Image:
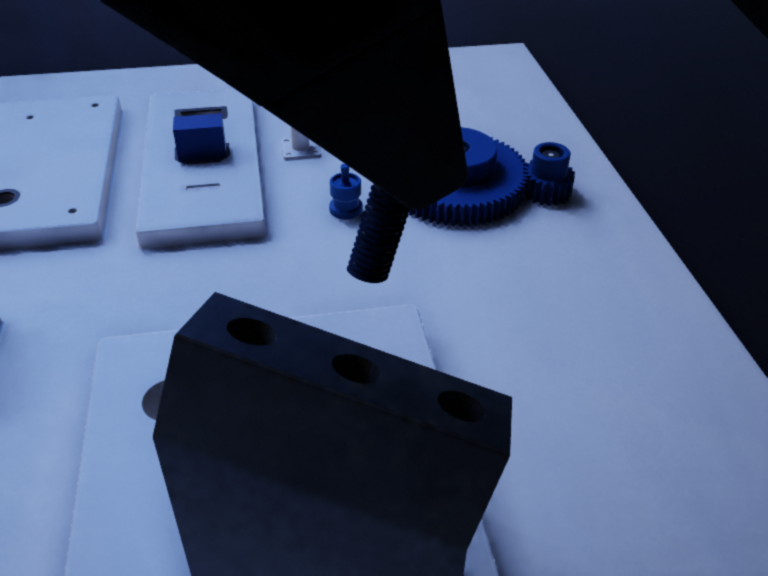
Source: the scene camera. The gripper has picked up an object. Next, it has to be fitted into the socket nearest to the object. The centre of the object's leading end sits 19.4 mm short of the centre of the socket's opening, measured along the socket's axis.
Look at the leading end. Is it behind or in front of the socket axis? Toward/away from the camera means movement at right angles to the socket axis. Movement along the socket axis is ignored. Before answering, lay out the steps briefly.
Leading end at [367, 273], socket at [356, 368]
Gap along the axis ≈ 19.4 mm
Pushed straight in, it lands at [339, 357]
Its miss has a component of 4.9 px away from the viewer
Scale that way ≈ 2.56 px/mm
Offset = 4.9 / 2.56 = 1.9 mm
=> Behind
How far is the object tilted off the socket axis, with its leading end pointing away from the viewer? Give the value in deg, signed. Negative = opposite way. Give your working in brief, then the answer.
Leading end at [367, 273]
10 mm back along its center line: [381, 226]
If it were straight, that would be at [382, 225]
The difference has a component of 0.8 px toward the viewer
At about 1.89 px/mm, that's 0.8 / 1.89 = 0.4 mm
Its back end leans asin(0.4 / 10) = 2° that way, so its leading end points away from the viewer
=> 2
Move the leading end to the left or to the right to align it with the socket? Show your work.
Leading end at [367, 273], socket at [356, 368]
Gap along the axis ≈ 19.4 mm
Pushed straight in, it lands at [339, 357]
Its miss has a component of 19.2 px to the left
Scale that way ≈ 5.04 px/mm
Offset = 19.2 / 5.04 = 3.8 mm
=> Right
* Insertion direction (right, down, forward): [-0.29, 0.86, 0.41]
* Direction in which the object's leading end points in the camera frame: [-0.28, 0.85, 0.45]
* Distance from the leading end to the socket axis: 4.3 mm
